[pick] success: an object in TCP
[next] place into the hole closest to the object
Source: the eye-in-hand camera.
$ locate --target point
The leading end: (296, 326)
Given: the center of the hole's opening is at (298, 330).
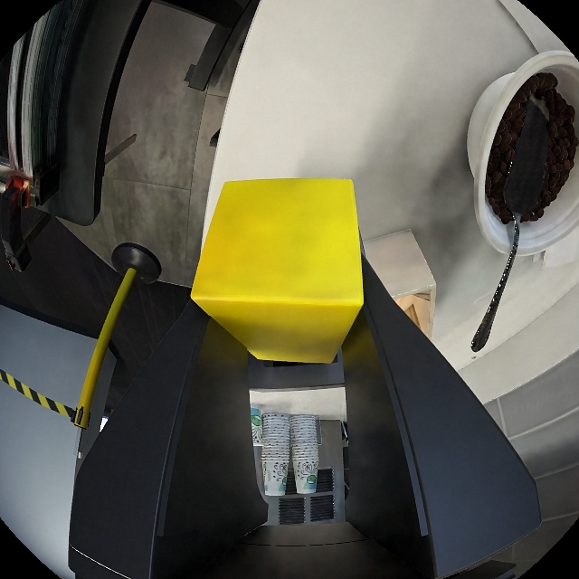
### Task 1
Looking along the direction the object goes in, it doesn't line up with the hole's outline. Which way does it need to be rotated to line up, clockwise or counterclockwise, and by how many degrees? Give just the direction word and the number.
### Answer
counterclockwise 7
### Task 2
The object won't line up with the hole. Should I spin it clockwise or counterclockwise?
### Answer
Spin it 7° counterclockwise.
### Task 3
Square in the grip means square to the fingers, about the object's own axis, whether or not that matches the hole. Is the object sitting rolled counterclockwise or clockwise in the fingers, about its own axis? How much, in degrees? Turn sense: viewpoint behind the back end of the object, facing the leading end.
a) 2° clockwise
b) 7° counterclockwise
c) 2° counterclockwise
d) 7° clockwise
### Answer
d
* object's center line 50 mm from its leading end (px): (282, 258)
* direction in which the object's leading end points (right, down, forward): [0.09, 0.43, 0.90]
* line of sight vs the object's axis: 17°
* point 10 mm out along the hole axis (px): (297, 323)
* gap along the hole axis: 0.71 cm
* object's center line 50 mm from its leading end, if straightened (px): (282, 260)
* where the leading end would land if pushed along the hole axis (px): (297, 330)
